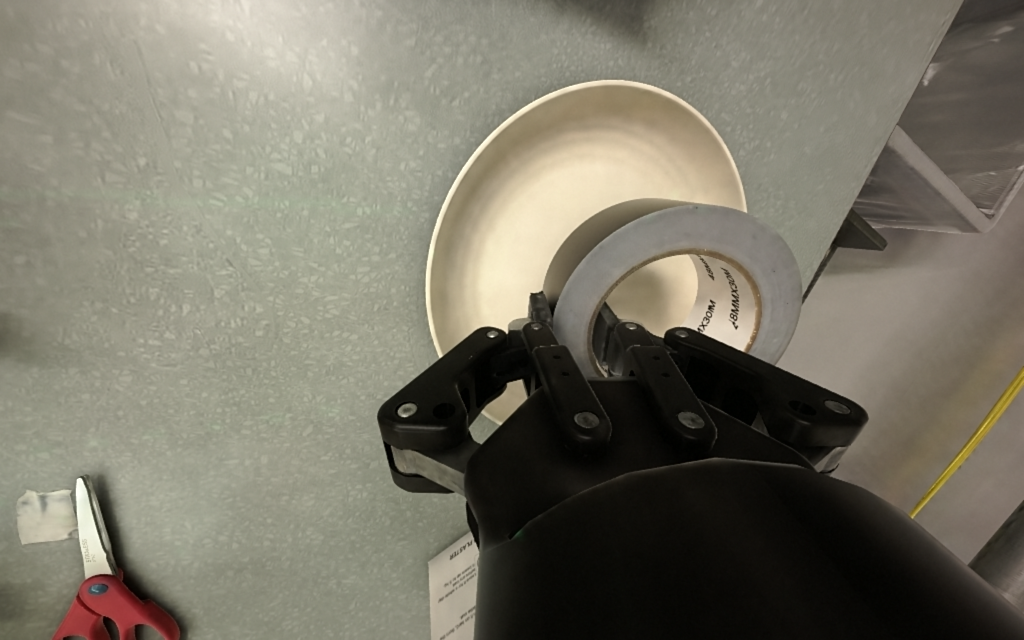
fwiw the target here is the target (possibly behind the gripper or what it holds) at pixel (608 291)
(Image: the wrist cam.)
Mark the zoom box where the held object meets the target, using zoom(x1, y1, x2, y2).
zoom(330, 0, 930, 600)
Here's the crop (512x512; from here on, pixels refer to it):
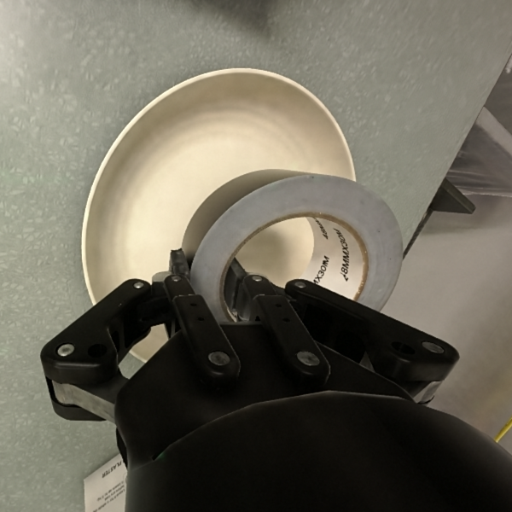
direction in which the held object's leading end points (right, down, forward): [0.00, -0.41, 0.91]
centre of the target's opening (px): (237, 248)
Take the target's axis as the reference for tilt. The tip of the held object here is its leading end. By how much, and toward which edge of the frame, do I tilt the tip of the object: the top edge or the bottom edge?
11° toward the bottom edge
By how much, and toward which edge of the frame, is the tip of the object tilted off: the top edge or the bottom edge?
11° toward the top edge
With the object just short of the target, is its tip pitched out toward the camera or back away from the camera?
Back away from the camera
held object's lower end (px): (259, 253)
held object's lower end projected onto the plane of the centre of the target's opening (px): (238, 245)
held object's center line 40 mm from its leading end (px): (283, 277)
